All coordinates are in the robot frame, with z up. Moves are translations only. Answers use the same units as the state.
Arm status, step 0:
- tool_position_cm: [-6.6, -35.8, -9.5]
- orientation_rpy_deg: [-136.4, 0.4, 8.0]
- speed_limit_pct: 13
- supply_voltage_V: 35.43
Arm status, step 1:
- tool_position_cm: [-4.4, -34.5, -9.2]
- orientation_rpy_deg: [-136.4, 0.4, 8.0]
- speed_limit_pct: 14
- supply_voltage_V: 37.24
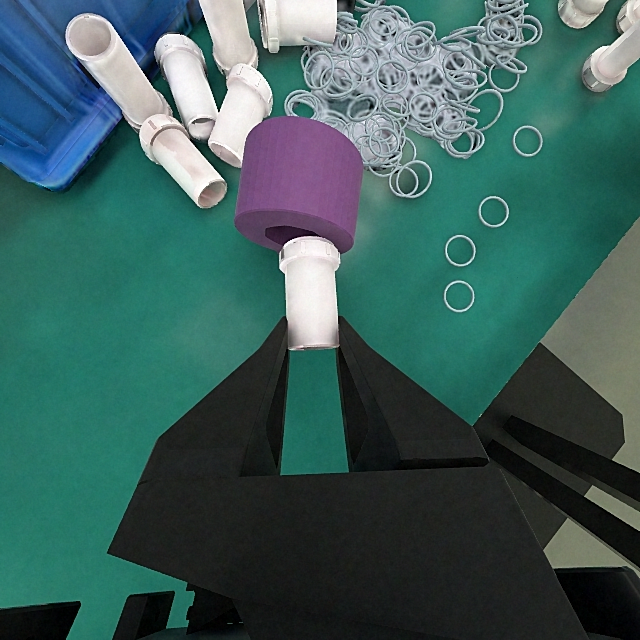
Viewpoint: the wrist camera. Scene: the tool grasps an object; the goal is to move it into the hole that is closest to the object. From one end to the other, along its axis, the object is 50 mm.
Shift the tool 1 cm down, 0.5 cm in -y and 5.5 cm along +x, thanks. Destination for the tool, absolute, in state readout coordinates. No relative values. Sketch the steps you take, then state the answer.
Now at [-4.4, -34.5, -9.2]
Move by [5.5, -0.5, -1.0]
x: -4.4 + 5.5 = 1.1
y: -34.5 - 0.5 = -35.0
z: -9.2 - 1.0 = -10.2
Final answer: [1.1, -35.0, -10.2]

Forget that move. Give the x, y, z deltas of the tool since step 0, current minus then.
[2.2, 1.3, 0.3]
